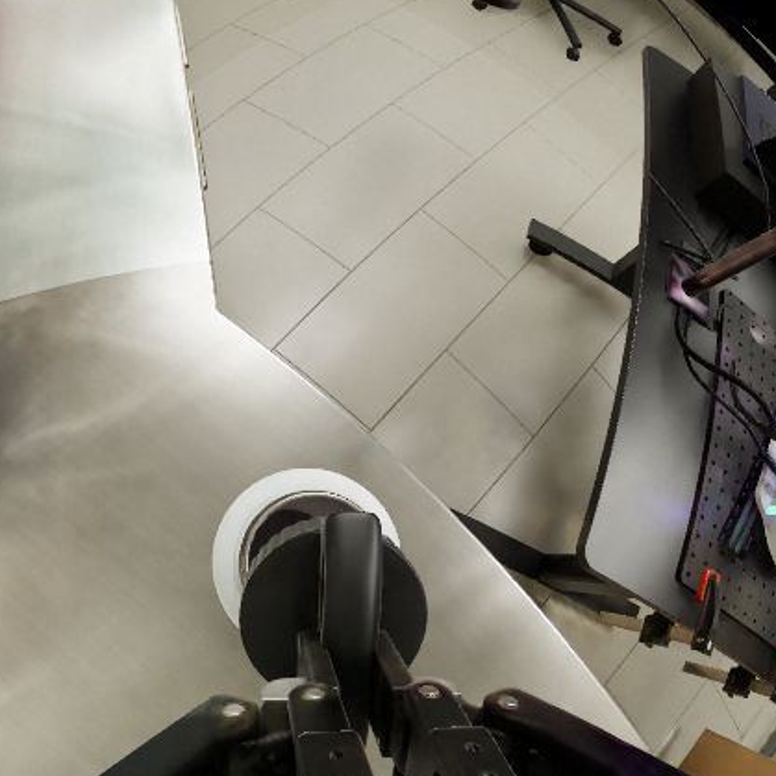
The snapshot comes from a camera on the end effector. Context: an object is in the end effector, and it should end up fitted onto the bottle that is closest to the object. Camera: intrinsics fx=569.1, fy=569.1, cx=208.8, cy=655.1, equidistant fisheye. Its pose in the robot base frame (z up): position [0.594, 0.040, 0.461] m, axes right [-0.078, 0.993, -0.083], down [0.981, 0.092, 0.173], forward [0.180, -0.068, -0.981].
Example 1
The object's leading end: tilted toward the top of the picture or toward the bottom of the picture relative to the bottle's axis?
up

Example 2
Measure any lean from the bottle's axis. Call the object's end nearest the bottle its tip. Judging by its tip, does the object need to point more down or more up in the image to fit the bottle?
down

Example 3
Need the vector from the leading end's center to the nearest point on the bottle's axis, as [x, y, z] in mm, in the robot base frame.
[-14.1, -5.5, 0.0]

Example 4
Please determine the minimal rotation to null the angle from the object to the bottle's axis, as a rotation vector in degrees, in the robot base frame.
[0, -16, 0]

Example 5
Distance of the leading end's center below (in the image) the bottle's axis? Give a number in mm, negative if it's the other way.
14.5

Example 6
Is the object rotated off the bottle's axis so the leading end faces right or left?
right

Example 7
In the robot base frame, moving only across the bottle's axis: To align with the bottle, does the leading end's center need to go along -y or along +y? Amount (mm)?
5.5 mm -y

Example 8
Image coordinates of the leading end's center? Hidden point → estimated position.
(329, 602)

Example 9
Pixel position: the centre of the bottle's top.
(316, 564)

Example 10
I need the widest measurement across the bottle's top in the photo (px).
146

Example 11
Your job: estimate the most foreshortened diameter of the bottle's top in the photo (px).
143

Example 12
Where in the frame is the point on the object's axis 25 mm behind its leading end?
(336, 627)

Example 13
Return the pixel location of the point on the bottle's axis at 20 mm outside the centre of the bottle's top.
(321, 565)

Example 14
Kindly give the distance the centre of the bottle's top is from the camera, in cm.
23.1 cm

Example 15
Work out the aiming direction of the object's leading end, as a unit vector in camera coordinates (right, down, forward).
[0.11, -0.43, 0.90]

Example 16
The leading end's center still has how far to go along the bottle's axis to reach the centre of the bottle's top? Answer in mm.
Unclear from nearly end-on: probably 0 to 24 mm. A look from the side would help.

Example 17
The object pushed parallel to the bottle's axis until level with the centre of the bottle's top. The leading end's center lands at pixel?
(326, 600)
